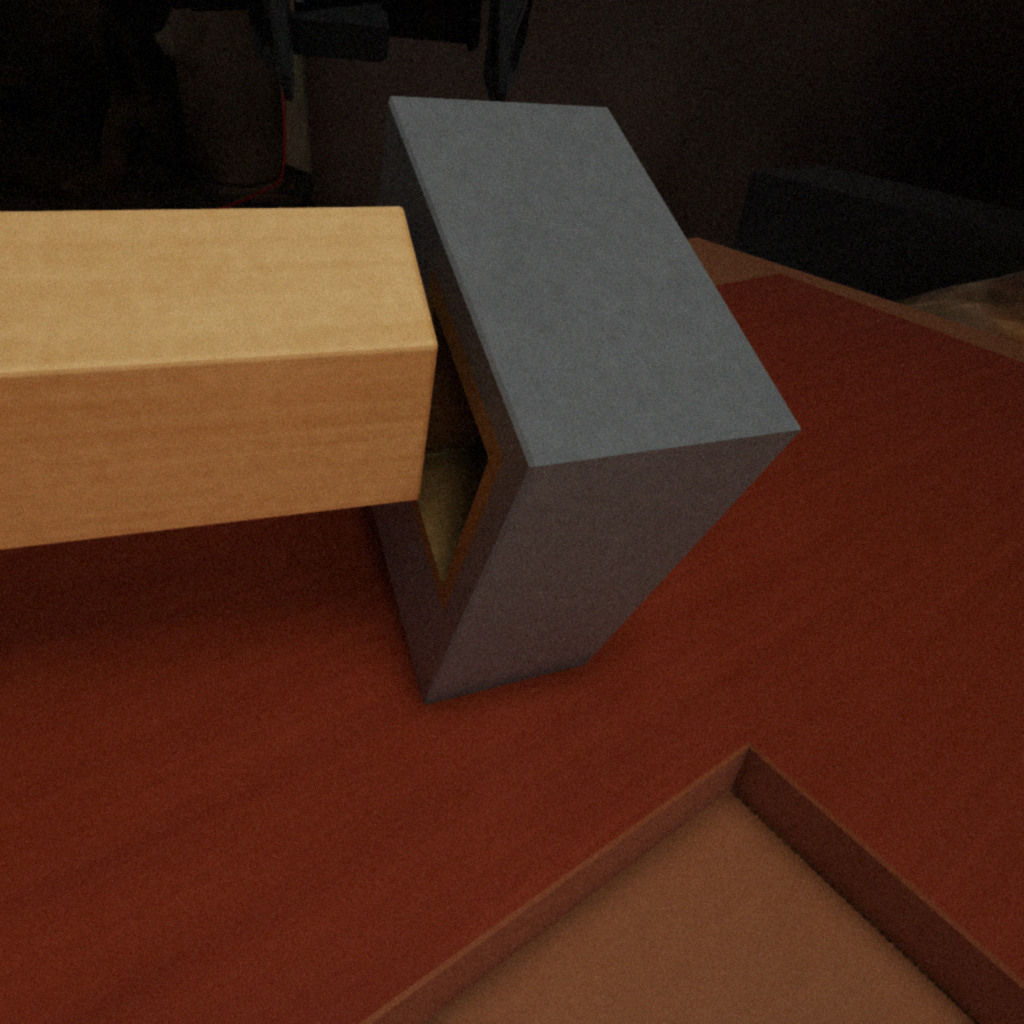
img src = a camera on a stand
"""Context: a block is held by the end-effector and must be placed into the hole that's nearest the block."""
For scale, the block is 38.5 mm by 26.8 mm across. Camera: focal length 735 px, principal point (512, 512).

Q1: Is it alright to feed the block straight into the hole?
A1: No. Tilt the block's tail end 6° toward the viewer, pivoting on its leading end. Shift the block 15.3 mm toward the bottom of the picture and 9.0 mm away from the viewer. Then slide it straight in.
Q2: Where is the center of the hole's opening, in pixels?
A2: (438, 457)
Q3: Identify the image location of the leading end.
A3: (412, 365)
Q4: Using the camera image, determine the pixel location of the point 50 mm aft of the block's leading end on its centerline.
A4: (55, 391)
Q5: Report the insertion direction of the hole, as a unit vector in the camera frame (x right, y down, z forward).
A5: [0.92, -0.15, 0.36]
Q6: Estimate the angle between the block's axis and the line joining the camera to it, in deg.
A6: 81°
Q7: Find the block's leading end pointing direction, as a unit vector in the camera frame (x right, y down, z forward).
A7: [0.96, -0.12, 0.27]
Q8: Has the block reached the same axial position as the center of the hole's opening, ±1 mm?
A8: no
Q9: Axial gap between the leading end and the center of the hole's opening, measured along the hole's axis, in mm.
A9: 5.0 mm
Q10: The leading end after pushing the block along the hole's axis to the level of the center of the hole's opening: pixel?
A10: (442, 363)
